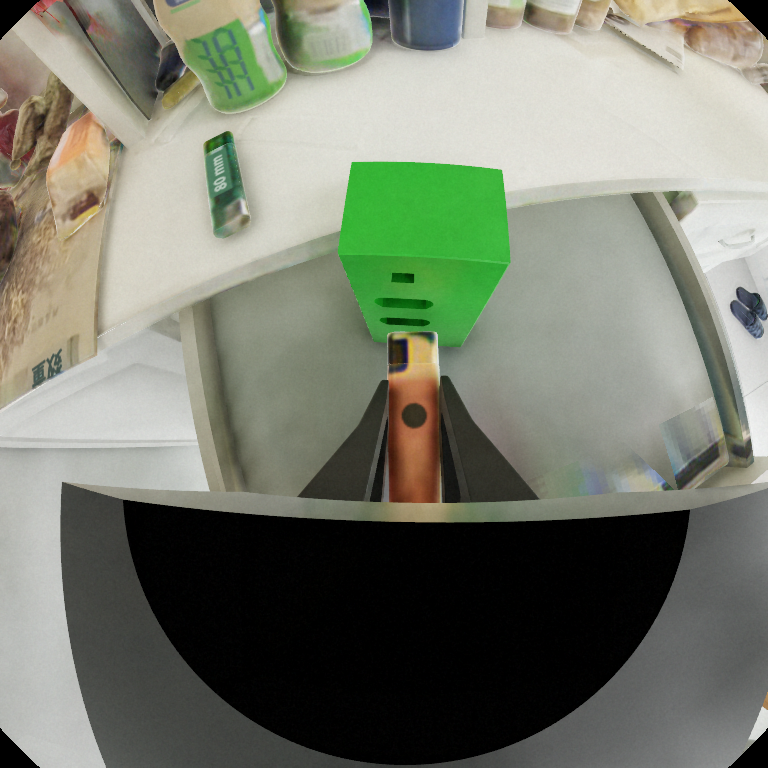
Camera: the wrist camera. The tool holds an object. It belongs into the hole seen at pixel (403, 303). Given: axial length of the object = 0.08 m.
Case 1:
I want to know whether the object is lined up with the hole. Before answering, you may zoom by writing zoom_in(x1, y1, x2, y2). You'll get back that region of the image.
zoom_in(270, 260, 530, 520)
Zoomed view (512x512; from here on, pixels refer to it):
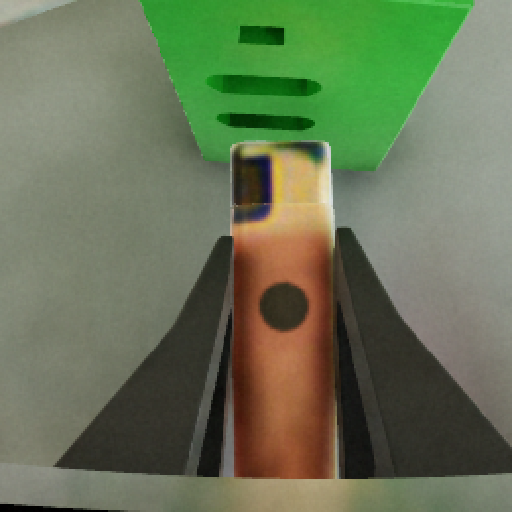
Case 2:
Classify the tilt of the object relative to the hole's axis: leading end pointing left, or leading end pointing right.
Left
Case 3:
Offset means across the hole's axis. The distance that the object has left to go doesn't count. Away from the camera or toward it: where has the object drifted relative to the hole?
Away from it
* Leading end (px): (280, 144)
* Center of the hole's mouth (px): (263, 85)
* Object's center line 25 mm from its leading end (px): (283, 254)
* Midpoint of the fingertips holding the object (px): (283, 249)
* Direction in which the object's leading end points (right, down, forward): [-0.01, -0.99, 0.11]
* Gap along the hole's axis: 9.4 mm
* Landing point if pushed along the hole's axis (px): (282, 105)
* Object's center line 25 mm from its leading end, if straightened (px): (273, 254)
